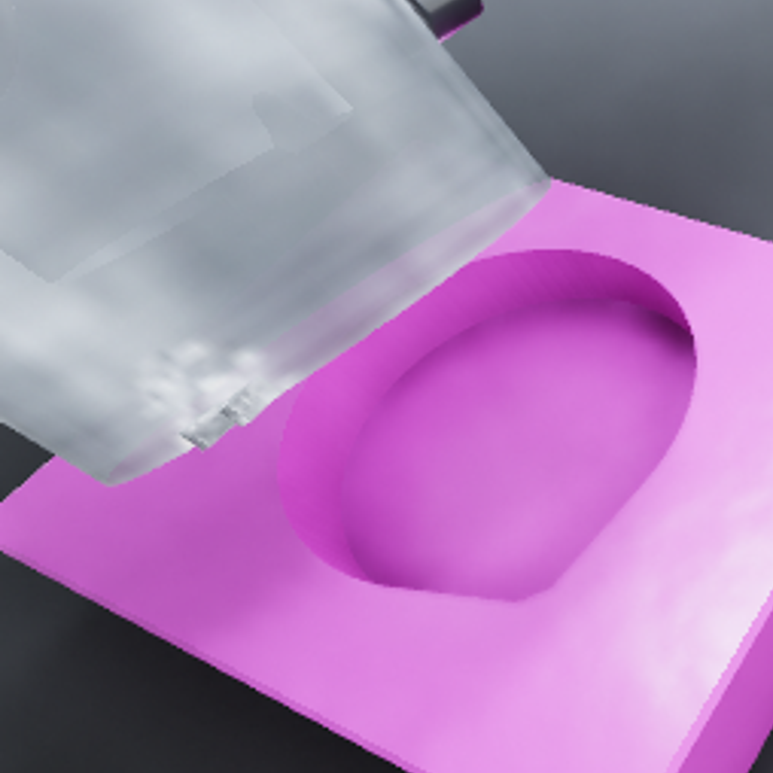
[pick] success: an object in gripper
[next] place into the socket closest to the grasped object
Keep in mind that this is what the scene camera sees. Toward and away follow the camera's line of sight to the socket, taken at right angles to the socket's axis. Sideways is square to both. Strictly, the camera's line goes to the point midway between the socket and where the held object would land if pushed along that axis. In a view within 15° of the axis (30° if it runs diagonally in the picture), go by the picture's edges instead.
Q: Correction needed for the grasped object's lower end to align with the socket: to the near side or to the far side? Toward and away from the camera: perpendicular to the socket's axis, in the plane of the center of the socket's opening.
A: near side
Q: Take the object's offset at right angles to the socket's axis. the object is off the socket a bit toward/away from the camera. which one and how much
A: away, 1.4 mm
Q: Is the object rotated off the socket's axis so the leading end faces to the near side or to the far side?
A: near side
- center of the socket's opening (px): (493, 409)
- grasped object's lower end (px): (340, 319)
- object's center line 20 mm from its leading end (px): (158, 158)
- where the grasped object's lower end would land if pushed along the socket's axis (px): (460, 425)
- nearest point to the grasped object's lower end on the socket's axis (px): (382, 301)
